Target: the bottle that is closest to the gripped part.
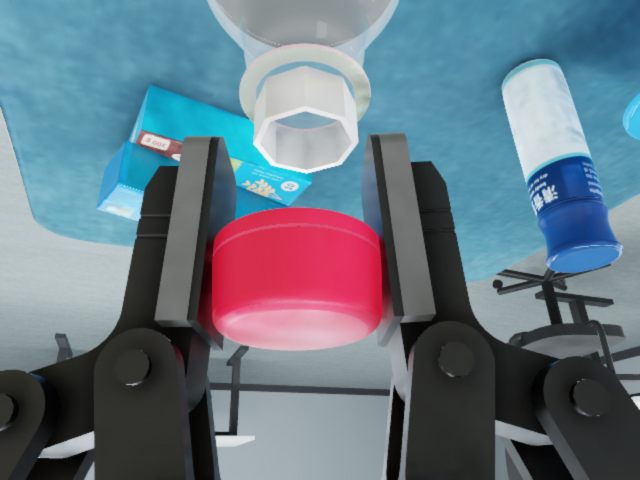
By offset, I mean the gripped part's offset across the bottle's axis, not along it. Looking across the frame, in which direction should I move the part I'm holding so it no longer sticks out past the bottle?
To the right.

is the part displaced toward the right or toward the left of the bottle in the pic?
toward the left

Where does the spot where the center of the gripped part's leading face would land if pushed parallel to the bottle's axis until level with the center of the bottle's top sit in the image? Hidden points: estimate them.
(296, 109)

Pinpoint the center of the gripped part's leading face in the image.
(297, 248)

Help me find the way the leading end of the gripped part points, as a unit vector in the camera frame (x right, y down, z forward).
[-0.03, -0.89, 0.45]

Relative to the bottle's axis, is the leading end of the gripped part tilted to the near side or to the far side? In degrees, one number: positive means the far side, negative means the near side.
0

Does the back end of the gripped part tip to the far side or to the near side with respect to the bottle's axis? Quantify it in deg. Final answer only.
0°

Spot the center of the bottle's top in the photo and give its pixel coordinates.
(305, 142)

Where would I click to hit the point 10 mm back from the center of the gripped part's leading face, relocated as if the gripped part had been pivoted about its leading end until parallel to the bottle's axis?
(297, 299)

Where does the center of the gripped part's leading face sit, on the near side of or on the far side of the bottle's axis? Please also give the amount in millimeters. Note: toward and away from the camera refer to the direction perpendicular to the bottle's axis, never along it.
12 mm to the near side

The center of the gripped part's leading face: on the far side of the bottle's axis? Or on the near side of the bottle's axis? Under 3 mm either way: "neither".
Near side

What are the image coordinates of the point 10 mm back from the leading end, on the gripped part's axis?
(297, 299)
